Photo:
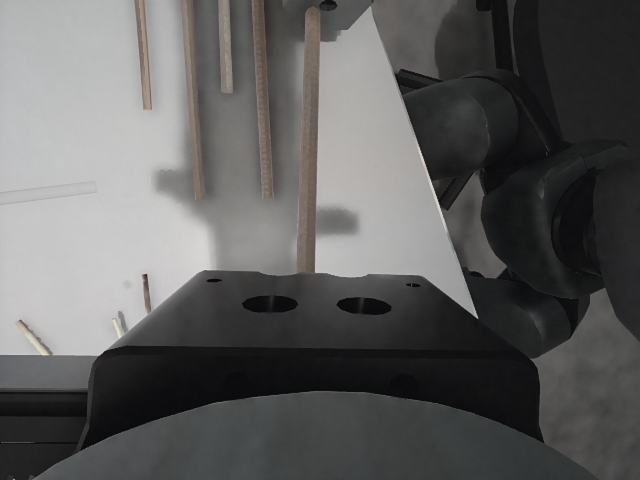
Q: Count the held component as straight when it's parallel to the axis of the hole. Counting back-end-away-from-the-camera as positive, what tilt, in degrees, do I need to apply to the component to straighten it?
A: 13.2 degrees
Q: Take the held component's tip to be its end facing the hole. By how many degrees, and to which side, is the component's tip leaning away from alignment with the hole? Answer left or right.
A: 3.5 degrees, right
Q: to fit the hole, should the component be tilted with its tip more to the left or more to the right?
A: left
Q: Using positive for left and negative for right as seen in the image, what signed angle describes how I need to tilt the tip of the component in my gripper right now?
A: 3.5°
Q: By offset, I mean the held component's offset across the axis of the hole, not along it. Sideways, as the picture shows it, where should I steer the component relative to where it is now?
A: Further right
